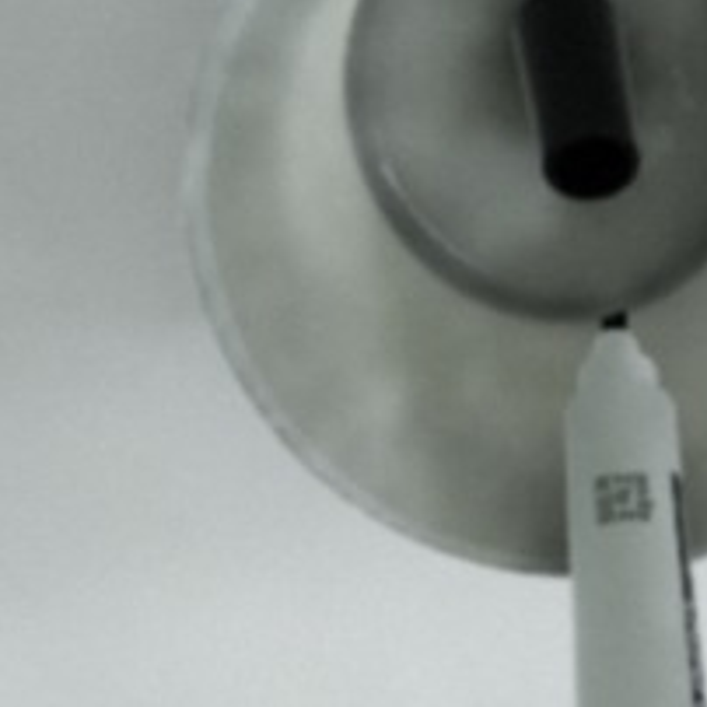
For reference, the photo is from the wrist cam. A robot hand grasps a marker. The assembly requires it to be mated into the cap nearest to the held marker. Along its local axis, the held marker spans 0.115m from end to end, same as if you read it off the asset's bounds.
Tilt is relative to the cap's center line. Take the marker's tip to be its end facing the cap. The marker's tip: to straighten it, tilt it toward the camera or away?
Toward, by 8.9°.
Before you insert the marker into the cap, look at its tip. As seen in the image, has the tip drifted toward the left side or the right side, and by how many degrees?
The right side, 3.9 degrees
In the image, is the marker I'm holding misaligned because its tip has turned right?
Yes
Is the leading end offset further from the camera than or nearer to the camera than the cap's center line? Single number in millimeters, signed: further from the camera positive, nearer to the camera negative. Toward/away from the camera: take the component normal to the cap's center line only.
4
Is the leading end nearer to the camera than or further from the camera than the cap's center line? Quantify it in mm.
Further, 4 mm
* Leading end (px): (616, 315)
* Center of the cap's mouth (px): (591, 166)
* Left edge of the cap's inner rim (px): (552, 172)
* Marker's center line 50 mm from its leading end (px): (636, 593)
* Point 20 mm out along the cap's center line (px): (607, 264)
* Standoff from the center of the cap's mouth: 27 mm
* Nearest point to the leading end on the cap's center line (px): (613, 301)
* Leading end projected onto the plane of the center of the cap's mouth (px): (594, 183)
